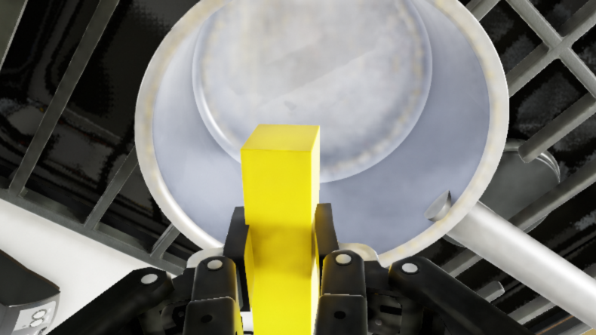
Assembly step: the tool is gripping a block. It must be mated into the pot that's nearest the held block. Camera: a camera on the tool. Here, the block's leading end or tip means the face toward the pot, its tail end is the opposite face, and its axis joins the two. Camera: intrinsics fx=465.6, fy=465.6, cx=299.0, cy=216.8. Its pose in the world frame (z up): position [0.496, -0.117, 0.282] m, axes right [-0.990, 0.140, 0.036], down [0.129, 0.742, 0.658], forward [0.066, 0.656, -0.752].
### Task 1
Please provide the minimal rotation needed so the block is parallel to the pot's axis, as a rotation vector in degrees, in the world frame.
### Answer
[-14, -8, 0]
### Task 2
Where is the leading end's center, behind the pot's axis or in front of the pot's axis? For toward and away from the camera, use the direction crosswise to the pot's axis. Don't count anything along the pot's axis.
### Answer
behind
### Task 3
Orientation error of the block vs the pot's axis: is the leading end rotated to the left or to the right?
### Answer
right
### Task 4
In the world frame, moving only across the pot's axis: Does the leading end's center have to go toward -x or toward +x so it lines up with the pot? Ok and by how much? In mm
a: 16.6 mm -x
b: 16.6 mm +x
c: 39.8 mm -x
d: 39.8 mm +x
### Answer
a
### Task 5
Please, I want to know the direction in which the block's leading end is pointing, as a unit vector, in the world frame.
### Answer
[-0.13, 0.25, -0.96]
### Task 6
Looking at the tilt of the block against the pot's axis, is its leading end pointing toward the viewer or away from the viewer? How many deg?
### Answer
away, 14°
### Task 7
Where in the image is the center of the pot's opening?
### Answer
[323, 159]
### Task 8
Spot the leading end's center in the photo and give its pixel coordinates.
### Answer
[290, 220]
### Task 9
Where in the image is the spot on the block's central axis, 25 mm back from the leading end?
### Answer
[280, 252]
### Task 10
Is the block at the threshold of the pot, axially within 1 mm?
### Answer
no
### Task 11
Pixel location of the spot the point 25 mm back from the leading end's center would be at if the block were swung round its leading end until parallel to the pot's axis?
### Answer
[292, 265]
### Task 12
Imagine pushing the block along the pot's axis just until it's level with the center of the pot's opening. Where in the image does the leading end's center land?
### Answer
[289, 187]
